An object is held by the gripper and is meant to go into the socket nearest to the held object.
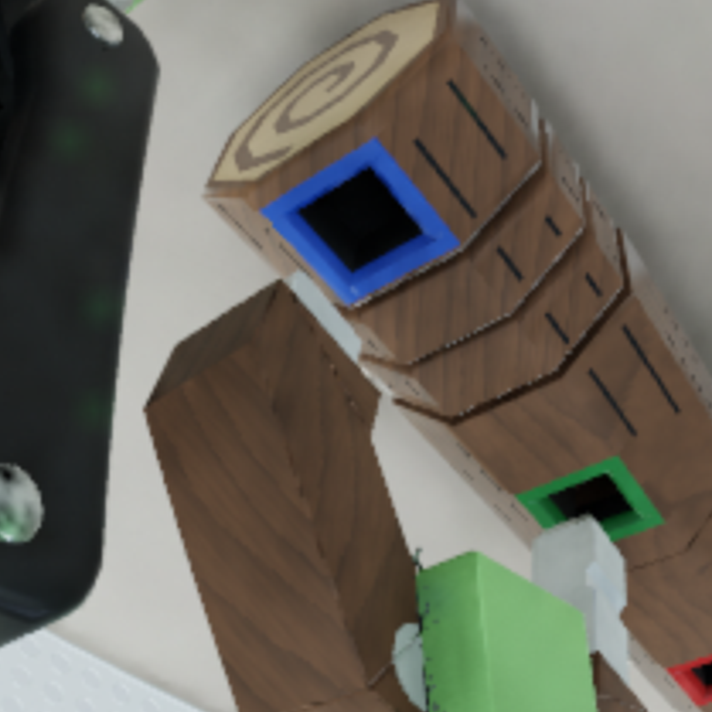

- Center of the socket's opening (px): (591,509)
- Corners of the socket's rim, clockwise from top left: (539,500), (608,473), (641,518), (575,542)
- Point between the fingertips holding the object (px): (410,620)
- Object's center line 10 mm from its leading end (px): (578,578)
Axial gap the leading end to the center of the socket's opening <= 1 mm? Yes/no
No
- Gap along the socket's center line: 10 mm
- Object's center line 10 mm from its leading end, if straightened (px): (580,581)
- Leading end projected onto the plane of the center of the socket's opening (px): (575,492)
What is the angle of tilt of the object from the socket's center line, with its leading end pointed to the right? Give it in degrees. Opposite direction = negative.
+2
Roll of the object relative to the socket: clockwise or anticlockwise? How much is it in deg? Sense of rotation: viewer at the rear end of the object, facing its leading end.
0 deg
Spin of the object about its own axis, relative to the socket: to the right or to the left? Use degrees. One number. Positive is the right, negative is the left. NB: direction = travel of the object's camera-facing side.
0
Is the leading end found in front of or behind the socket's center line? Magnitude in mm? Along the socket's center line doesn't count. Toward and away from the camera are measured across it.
In front, 5 mm
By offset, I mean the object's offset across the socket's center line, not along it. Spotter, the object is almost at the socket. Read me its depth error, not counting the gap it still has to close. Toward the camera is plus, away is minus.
+5 mm
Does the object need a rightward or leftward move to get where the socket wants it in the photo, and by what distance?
Rightward, 3 mm
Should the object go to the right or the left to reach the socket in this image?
The right
